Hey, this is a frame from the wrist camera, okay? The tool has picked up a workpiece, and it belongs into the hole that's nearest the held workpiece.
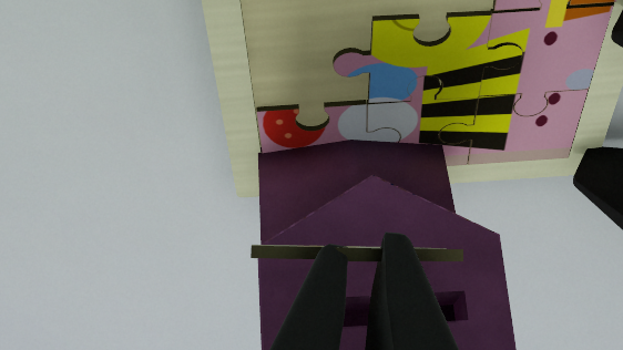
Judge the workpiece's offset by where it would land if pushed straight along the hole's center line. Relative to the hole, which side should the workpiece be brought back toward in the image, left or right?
Right
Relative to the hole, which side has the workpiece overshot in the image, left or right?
Left
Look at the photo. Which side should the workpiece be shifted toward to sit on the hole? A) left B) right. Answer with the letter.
B
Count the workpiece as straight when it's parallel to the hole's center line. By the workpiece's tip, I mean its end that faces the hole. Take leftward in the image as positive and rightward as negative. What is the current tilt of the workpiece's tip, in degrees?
2°
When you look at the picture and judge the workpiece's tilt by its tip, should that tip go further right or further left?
The tip should go further right.
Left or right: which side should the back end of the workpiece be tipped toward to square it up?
Left
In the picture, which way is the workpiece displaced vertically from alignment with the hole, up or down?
Up
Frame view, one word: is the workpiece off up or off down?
up
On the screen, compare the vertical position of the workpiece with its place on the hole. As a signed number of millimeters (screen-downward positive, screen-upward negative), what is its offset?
-5 mm
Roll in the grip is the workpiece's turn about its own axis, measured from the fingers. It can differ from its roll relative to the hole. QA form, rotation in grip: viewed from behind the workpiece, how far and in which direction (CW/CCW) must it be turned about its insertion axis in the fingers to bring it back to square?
7° CW
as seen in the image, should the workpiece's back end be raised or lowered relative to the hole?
it should be raised.
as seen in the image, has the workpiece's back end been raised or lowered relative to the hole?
it's been lowered.
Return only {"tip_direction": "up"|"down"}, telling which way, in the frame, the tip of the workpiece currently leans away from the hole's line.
{"tip_direction": "up"}
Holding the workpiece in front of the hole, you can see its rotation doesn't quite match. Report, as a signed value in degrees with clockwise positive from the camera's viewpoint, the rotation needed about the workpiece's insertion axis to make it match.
-4 degrees
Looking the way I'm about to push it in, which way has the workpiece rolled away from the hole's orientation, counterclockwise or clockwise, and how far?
Clockwise, 4°.
